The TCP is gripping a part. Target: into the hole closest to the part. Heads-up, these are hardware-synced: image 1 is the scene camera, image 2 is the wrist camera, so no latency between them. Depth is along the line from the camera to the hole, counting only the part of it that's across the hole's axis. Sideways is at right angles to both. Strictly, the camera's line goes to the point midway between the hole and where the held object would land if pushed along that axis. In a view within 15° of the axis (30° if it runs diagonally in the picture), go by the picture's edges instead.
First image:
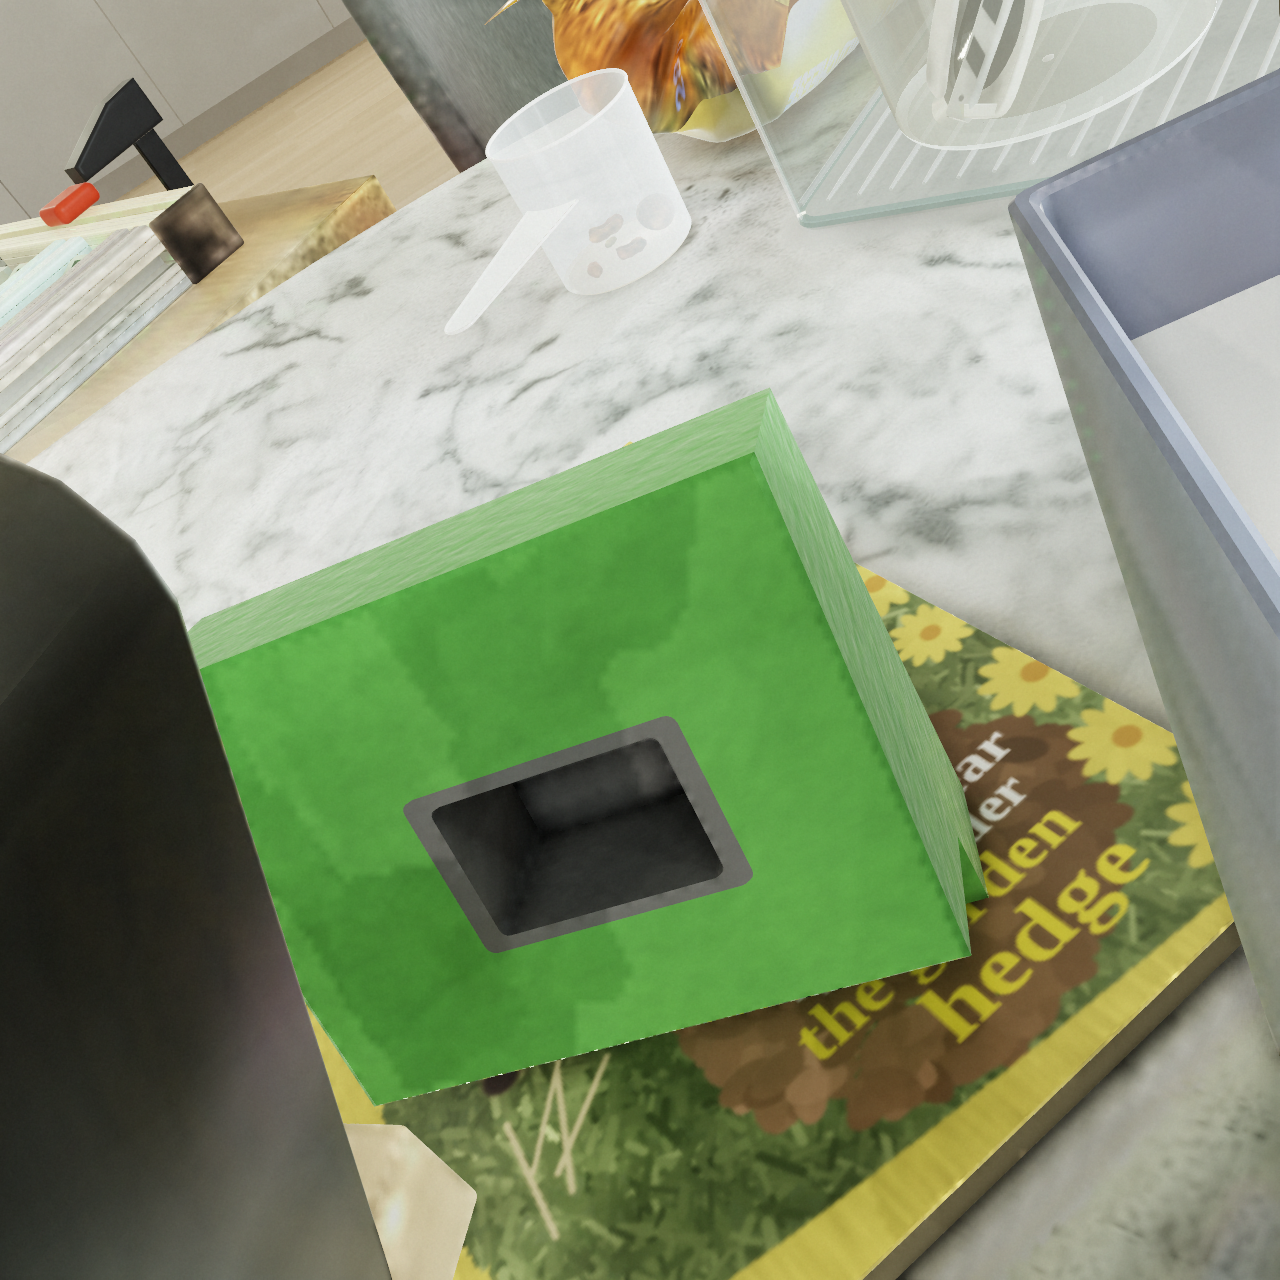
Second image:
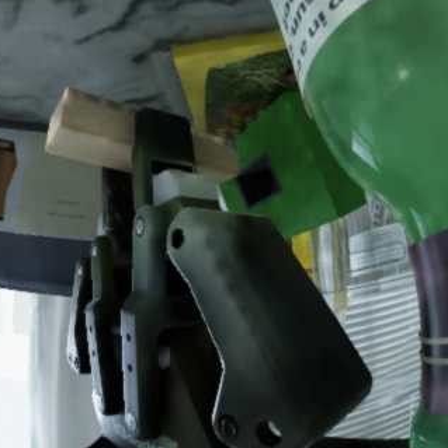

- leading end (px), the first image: [338, 1154]
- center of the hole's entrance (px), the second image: [256, 183]
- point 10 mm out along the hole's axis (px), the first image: [558, 894]
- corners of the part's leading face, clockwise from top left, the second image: [203, 160], [238, 142], [240, 175], [204, 190]
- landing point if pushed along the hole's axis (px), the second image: [274, 155]
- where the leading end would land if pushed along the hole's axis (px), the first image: [439, 934]
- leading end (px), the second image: [220, 167]

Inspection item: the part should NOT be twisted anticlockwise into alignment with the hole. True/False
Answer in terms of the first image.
False

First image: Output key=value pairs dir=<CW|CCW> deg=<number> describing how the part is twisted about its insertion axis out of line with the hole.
dir=CW deg=6
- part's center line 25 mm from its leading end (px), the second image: [173, 155]

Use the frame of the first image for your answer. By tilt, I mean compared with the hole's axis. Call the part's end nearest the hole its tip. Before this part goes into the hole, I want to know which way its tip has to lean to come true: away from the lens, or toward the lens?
Away from the lens

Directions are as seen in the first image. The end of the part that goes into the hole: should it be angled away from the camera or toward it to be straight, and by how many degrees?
Away from the camera, 21°

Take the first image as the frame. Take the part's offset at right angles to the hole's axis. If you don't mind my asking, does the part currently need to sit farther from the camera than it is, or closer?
closer

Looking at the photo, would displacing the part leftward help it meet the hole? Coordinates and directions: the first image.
No

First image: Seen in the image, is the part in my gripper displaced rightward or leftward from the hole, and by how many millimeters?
Leftward, 11.0 mm
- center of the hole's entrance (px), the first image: [576, 842]
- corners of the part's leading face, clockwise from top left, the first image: [196, 1116], [407, 1121], [481, 1192], [279, 1181]
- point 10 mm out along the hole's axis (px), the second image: [242, 186]
